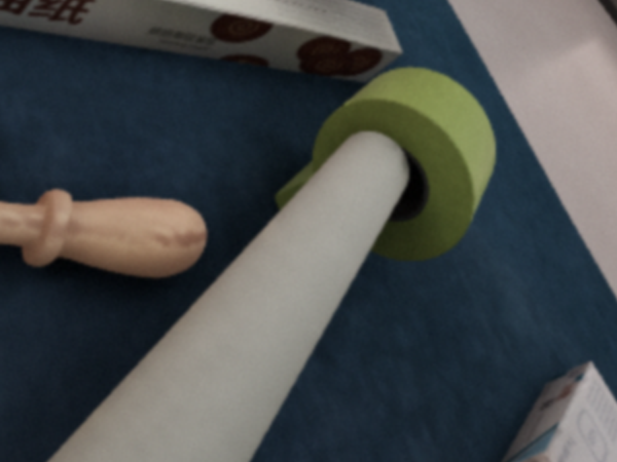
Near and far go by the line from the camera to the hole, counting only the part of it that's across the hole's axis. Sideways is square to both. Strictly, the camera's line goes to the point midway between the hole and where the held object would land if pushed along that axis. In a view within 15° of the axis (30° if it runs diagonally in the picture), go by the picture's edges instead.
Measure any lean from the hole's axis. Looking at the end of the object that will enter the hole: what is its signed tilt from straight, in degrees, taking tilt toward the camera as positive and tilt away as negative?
-5°
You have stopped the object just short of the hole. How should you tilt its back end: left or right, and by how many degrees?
Left, 2°
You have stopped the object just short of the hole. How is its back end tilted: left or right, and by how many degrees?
Right, 2°
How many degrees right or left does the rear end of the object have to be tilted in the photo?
2° left.
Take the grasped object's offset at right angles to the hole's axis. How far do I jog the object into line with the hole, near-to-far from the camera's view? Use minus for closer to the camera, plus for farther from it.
+2.8 mm
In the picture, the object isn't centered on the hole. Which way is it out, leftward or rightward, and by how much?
Leftward, 9.8 mm
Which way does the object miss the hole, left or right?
left
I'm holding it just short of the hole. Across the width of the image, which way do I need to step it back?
To the right.
